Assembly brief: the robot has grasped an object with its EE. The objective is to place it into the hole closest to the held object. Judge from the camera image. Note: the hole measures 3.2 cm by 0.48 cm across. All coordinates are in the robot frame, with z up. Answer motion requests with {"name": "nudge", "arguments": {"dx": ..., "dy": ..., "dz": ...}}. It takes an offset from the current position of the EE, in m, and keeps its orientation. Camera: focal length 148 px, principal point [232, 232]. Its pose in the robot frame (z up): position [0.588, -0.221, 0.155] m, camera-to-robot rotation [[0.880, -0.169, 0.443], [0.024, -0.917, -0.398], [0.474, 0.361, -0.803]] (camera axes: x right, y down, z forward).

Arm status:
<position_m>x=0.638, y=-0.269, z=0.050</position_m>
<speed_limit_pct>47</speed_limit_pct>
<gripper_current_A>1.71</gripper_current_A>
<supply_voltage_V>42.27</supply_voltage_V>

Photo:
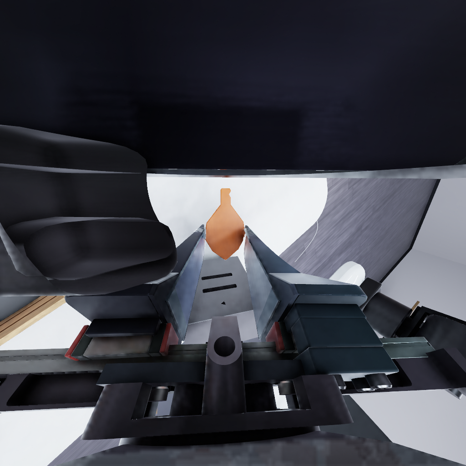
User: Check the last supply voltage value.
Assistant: 42.27 V
